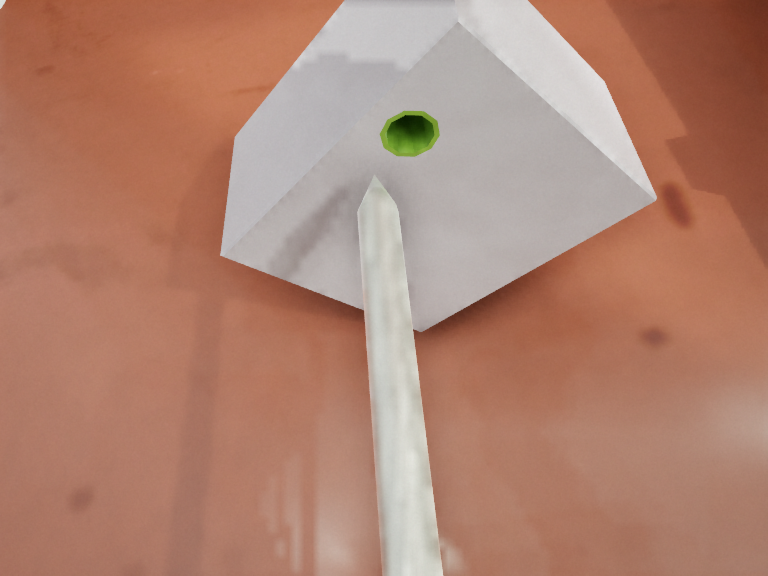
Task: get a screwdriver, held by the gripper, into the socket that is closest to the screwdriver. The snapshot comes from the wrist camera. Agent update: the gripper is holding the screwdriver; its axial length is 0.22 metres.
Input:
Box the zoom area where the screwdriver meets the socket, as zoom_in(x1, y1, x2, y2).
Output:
zoom_in(210, 60, 520, 370)
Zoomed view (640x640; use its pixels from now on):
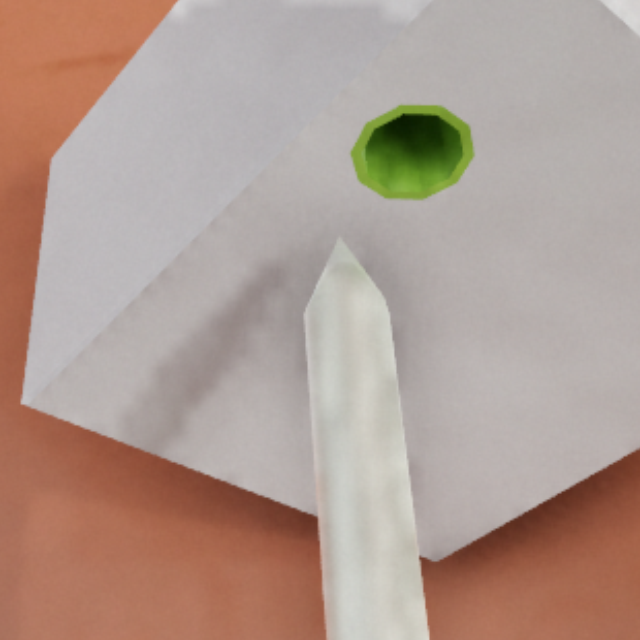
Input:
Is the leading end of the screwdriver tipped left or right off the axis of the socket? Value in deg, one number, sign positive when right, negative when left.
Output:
-1
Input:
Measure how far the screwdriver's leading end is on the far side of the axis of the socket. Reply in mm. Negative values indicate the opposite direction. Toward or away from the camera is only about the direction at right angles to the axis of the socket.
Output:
+1.8
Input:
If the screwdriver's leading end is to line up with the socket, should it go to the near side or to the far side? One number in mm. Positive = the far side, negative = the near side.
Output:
-1.8
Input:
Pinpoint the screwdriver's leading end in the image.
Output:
x=339, y=235
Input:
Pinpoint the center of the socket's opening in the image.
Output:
x=412, y=154
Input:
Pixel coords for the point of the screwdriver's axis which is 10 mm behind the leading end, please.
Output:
x=352, y=370
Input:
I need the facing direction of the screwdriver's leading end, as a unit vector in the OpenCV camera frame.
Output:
[-0.08, -0.84, 0.54]
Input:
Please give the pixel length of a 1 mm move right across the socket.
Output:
16.9
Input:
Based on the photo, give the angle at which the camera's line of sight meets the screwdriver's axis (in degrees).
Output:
46
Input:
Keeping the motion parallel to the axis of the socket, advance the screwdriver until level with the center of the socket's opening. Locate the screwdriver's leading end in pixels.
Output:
x=335, y=185
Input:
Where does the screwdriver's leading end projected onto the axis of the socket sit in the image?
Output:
x=419, y=204
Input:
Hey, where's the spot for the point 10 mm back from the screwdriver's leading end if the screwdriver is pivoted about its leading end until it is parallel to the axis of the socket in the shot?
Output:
x=349, y=370
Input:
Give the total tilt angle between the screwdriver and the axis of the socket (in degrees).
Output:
1
